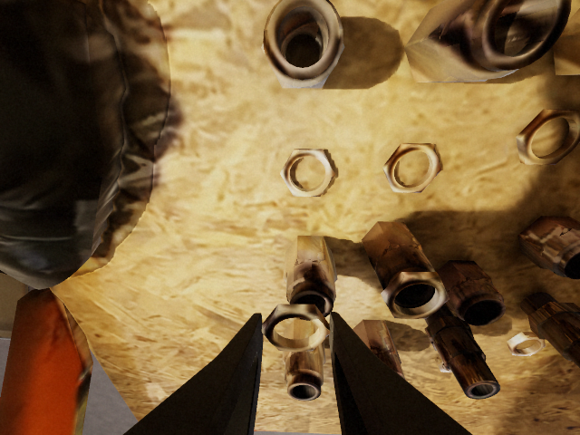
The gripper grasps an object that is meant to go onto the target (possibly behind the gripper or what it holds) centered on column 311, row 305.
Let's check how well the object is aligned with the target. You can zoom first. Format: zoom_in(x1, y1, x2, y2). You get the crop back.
zoom_in(210, 240, 340, 370)
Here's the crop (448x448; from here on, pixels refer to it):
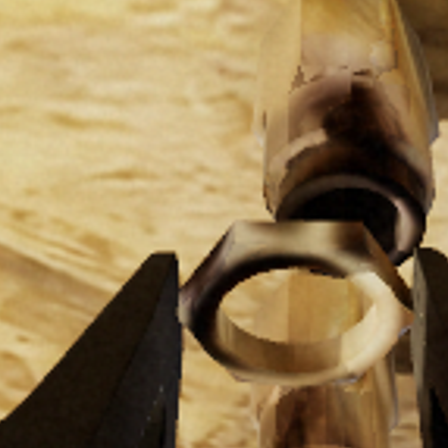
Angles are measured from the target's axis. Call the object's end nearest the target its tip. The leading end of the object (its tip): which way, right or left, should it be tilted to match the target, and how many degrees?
Right, 2°
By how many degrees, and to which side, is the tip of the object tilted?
2° to the left
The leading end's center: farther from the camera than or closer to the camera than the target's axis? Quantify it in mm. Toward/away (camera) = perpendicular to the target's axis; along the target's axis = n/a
4 mm closer
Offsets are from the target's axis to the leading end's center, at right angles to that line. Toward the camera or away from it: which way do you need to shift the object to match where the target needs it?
Away
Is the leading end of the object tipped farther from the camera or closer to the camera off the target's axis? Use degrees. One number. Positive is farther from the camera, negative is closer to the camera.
-2
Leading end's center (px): (296, 293)
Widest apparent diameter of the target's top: 153 px
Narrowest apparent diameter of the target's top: 110 px
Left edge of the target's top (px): (273, 225)
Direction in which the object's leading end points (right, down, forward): [0.01, -0.49, 0.87]
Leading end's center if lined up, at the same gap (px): (354, 319)
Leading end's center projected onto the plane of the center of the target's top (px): (298, 202)
